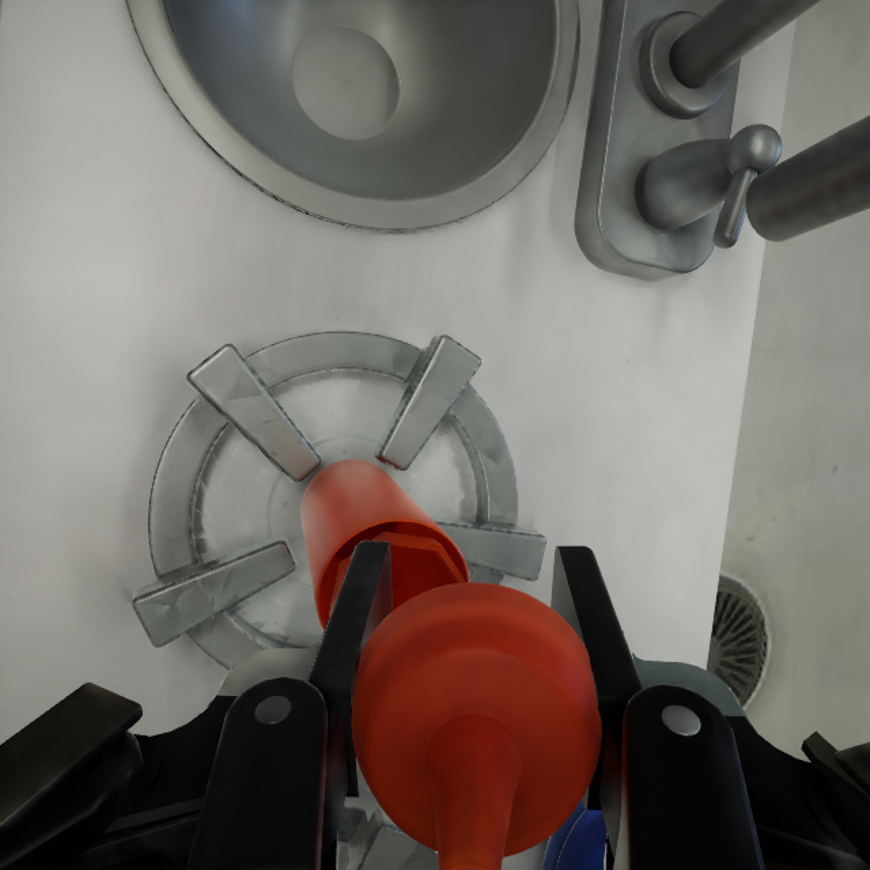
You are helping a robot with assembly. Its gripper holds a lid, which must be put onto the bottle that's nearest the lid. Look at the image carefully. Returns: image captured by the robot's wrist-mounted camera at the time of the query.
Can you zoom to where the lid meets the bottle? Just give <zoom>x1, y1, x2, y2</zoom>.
<zoom>290, 420, 740, 870</zoom>
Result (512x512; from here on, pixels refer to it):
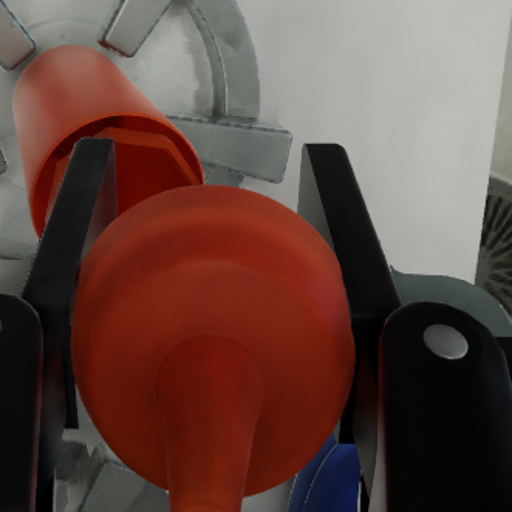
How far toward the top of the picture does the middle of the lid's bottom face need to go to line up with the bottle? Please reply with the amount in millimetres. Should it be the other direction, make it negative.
+0.2
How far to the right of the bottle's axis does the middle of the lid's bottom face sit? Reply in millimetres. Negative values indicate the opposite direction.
+0.5
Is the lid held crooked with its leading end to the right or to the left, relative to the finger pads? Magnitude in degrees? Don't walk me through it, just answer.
Left, 1°
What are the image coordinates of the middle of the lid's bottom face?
[210, 319]
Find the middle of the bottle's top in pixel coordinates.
[129, 211]
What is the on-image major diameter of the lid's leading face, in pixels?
282 px
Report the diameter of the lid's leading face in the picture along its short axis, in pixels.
269 px
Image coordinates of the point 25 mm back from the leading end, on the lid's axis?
[216, 461]
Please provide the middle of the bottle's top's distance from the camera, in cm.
12.9 cm
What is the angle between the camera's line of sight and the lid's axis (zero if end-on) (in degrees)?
27°
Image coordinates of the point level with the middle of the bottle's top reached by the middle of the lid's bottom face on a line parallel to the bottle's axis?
[132, 212]
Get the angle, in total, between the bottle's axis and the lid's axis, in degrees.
20°
